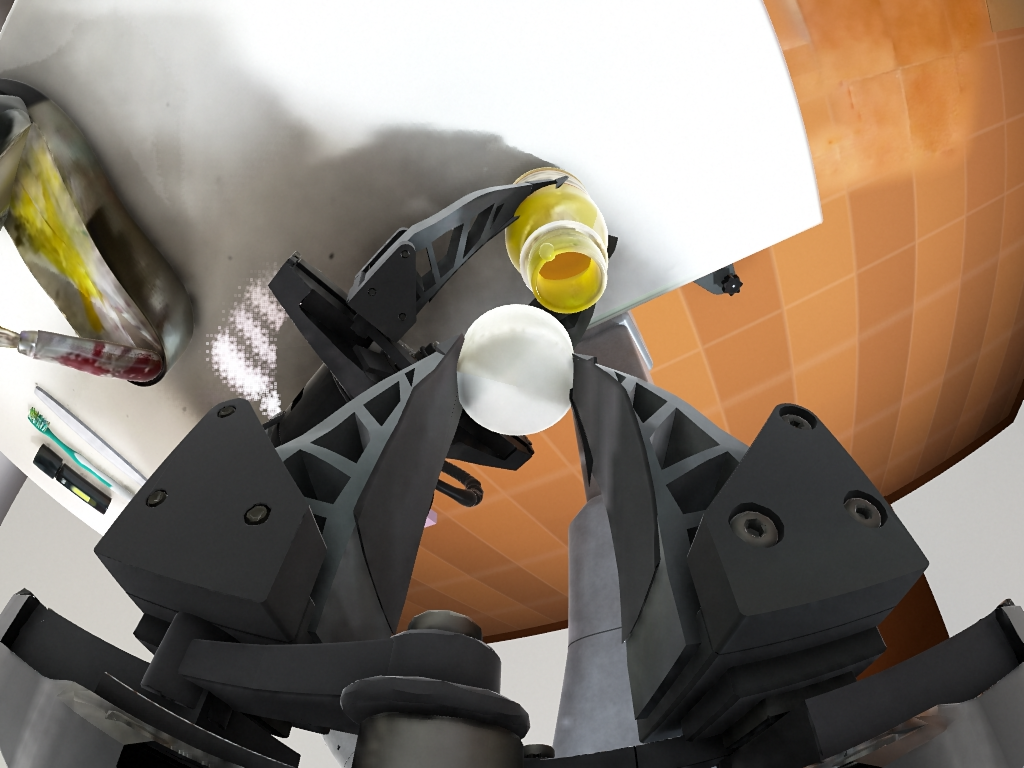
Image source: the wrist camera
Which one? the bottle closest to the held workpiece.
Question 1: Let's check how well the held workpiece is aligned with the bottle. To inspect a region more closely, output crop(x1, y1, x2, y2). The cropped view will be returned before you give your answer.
crop(370, 220, 660, 510)
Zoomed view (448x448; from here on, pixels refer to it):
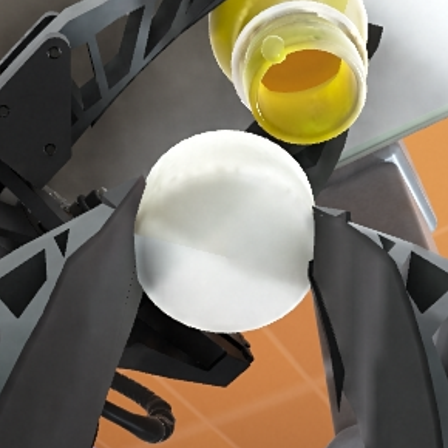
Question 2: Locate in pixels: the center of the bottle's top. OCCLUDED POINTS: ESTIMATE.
(306, 93)
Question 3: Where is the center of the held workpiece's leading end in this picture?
(227, 212)
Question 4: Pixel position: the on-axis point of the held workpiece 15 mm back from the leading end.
(226, 252)
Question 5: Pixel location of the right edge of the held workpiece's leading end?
(313, 198)
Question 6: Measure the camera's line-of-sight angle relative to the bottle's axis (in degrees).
29 degrees
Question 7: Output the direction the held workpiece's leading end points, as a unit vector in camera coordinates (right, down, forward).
[0.02, -0.48, 0.87]
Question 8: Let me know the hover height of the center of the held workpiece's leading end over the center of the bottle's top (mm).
32.5 mm
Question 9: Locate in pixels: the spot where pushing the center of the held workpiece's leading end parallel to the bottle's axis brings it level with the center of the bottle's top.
(221, 121)
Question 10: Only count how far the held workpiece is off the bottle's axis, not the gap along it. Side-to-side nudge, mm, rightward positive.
19.1 mm
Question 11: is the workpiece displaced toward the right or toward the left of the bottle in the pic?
toward the left
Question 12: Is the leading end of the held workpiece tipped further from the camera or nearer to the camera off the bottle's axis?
further
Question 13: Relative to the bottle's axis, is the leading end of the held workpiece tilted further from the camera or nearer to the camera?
further
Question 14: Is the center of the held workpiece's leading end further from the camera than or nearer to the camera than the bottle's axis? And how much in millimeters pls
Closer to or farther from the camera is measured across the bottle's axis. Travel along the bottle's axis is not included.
further, 3.3 mm
